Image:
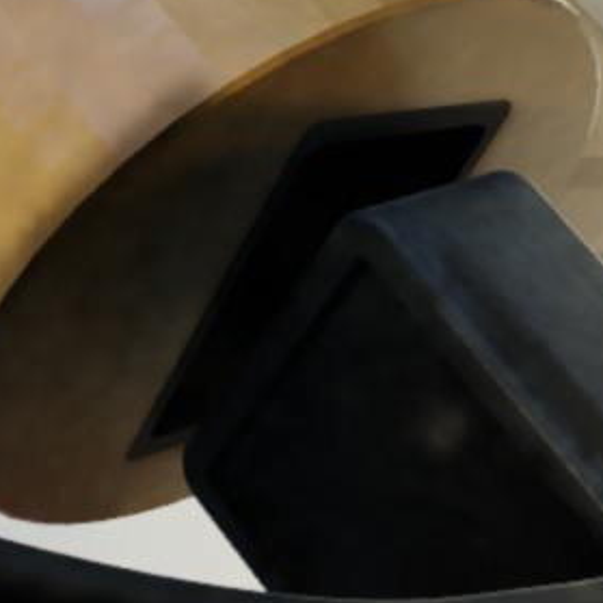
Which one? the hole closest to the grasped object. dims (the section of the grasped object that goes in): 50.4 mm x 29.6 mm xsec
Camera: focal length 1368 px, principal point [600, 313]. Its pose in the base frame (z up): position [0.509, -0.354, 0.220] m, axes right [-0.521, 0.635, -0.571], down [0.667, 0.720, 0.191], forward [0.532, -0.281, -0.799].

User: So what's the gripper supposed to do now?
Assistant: Tilt the grasped object's tail end 5° nearer to the camera, pivoting on its leading end. Move the grasped object 8.3 mm further from the camera. Then push it straight in.
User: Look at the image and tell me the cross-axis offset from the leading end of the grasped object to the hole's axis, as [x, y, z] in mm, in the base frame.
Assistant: [5.5, 0.0, -6.2]
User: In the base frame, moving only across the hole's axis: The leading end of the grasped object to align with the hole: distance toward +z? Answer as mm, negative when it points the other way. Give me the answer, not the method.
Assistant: -6.2
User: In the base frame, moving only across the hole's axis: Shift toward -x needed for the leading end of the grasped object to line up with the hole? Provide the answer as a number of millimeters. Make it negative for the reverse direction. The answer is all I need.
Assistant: -5.5
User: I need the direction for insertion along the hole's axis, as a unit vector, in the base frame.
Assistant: [0.00, -1.00, 0.00]
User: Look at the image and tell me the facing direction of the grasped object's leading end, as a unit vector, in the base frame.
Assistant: [-0.05, -1.00, 0.07]
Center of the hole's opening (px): [317, 283]
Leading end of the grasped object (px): [336, 307]
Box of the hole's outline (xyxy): [146, 122, 492, 441]
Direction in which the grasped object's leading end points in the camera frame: [-0.65, -0.74, 0.19]
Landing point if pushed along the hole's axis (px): [299, 261]
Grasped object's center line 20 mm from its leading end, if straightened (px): [435, 429]
